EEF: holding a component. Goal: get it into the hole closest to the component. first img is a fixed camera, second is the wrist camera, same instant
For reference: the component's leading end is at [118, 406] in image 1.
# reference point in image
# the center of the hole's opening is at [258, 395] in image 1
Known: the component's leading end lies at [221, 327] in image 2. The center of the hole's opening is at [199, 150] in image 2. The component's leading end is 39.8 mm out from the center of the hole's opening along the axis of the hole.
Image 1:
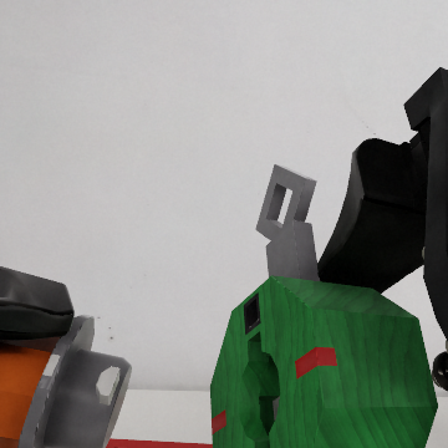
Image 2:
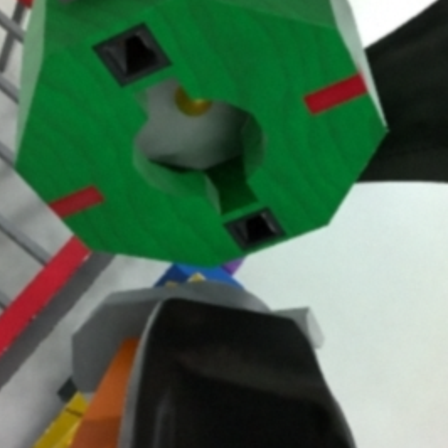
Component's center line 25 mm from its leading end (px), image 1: [13, 386]
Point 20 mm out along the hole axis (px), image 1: [193, 396]
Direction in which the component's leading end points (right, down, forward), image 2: [0.34, -0.62, 0.71]
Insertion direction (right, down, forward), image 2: [-0.06, -0.76, 0.65]
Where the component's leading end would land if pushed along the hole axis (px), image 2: [202, 158]
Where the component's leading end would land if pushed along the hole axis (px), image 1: [258, 403]
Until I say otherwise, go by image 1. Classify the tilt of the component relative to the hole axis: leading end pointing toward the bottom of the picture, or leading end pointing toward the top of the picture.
Down
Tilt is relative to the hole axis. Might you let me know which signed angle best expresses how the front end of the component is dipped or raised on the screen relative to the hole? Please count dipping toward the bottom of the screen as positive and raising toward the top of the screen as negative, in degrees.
+12.0°
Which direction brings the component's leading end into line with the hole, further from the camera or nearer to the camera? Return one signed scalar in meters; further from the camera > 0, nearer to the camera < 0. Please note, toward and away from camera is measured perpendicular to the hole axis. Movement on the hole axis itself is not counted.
0.0003
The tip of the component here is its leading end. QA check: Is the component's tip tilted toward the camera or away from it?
The tip is tilted 21.7° toward the camera.
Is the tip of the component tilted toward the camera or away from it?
toward
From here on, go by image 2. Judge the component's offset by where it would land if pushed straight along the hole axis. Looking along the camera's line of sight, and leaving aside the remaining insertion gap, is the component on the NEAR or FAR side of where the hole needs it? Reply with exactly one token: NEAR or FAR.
FAR
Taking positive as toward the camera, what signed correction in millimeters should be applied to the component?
+2.2 mm
